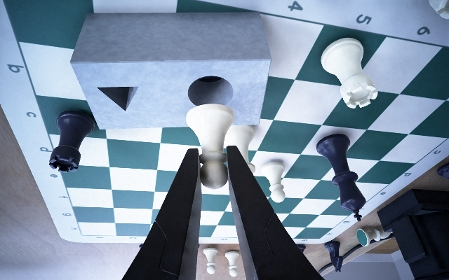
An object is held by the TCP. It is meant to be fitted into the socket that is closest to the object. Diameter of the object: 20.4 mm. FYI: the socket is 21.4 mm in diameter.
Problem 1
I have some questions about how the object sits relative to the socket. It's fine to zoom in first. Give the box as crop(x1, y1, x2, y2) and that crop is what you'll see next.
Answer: crop(110, 0, 320, 210)
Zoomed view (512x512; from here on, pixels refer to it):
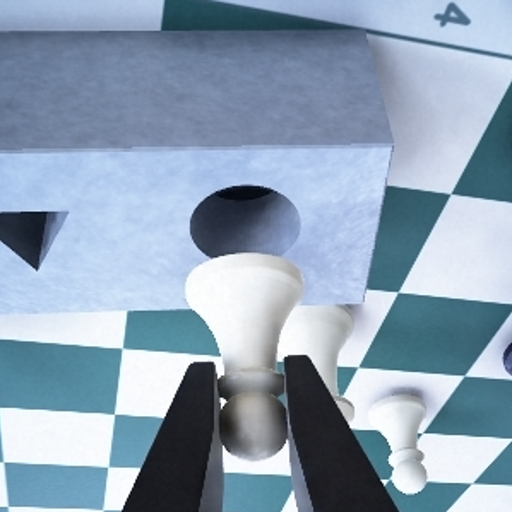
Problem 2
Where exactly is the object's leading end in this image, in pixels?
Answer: (244, 279)
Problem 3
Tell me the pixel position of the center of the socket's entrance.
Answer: (245, 227)
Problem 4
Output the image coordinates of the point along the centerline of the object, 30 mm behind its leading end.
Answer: (255, 445)
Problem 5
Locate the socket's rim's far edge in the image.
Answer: (247, 265)
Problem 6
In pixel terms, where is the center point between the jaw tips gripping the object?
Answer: (244, 375)
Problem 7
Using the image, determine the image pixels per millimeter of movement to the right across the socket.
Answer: 5.2
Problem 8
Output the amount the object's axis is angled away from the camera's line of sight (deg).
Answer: 62°
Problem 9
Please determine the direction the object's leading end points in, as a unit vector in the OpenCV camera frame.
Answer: [-0.07, -0.91, 0.40]
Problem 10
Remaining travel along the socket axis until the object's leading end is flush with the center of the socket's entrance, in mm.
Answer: 17.1 mm
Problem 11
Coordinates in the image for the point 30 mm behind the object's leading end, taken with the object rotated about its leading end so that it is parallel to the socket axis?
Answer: (253, 427)
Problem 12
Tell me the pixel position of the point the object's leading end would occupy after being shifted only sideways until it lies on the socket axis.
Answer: (249, 294)
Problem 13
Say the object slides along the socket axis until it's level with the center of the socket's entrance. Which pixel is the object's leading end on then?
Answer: (240, 211)
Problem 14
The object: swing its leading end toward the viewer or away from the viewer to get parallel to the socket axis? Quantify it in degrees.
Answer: away, 14°
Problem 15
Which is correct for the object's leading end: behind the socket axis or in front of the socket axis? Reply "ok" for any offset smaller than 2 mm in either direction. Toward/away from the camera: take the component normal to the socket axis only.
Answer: in front
